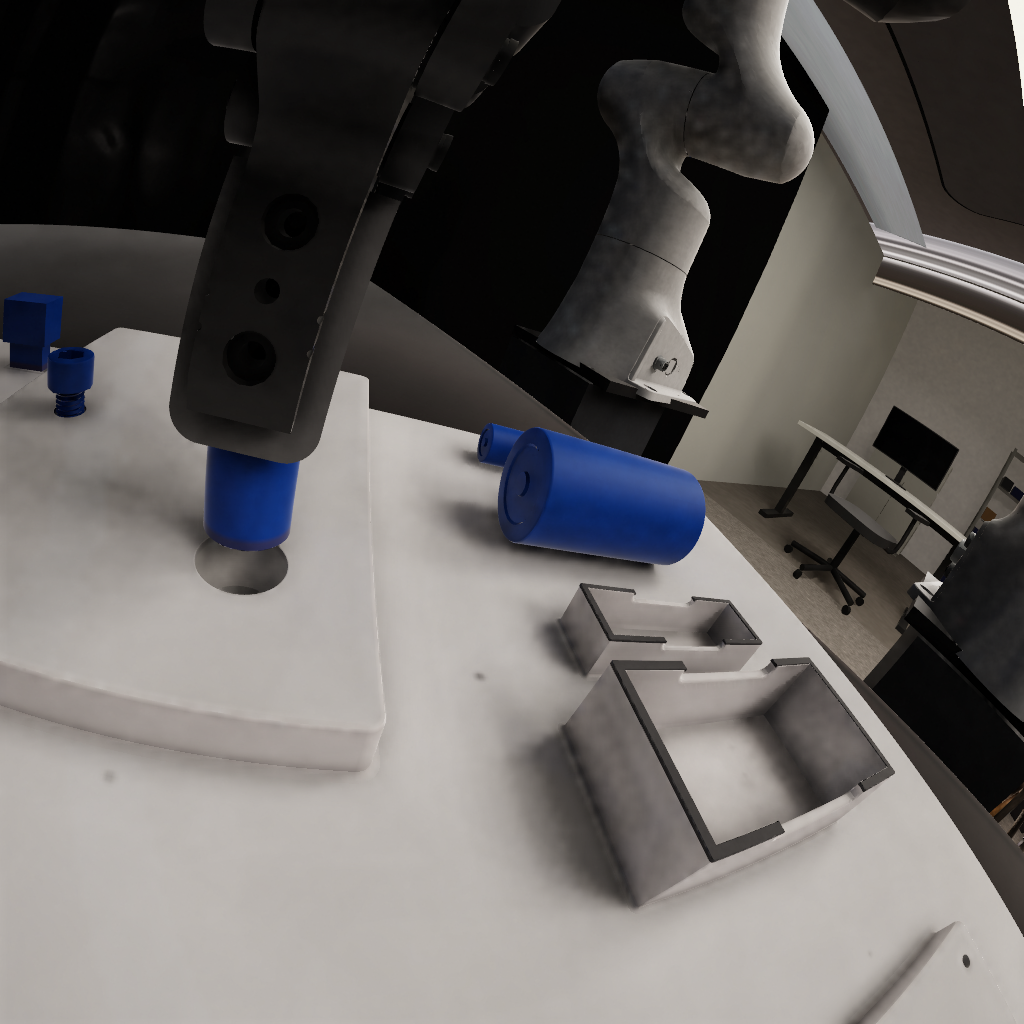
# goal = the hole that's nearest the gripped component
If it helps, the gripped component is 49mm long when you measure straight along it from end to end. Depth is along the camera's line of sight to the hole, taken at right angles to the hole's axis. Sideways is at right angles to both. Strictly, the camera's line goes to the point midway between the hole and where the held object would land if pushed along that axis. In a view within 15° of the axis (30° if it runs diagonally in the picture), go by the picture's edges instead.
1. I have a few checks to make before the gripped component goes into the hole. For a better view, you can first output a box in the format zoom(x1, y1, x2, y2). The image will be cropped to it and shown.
zoom(130, 470, 340, 680)
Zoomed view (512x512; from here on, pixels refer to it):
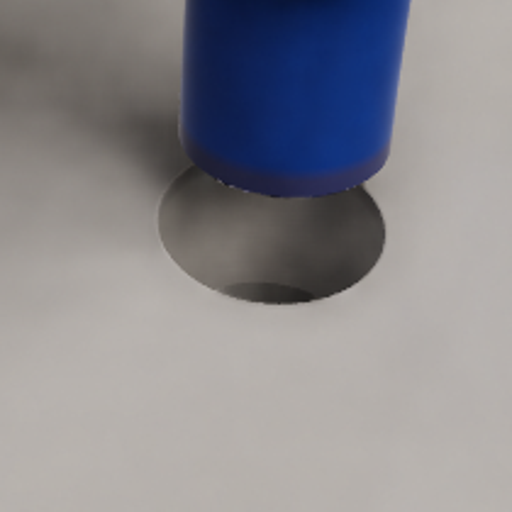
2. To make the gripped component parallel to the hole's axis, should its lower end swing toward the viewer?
no
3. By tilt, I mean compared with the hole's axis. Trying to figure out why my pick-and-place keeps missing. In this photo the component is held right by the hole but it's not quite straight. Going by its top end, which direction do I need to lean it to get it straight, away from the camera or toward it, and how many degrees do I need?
Toward the camera, 5°
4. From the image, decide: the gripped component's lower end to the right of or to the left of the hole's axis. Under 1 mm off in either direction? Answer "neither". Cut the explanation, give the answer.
neither
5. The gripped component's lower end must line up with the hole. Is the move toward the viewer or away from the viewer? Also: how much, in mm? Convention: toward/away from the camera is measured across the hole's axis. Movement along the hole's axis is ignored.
5.3 mm toward
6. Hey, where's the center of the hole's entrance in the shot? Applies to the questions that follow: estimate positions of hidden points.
(271, 220)
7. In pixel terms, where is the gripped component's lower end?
(284, 140)
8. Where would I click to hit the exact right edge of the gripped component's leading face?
(390, 149)
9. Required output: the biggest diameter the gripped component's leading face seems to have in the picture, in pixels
211
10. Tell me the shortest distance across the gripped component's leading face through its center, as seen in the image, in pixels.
116
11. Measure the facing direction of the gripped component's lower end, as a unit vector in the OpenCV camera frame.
[-0.31, 0.86, 0.39]
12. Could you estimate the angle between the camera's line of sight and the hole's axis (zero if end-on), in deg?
50
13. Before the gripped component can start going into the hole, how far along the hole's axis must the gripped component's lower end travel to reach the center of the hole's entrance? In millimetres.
3.3 mm
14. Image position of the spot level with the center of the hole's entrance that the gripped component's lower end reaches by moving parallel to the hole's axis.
(281, 175)
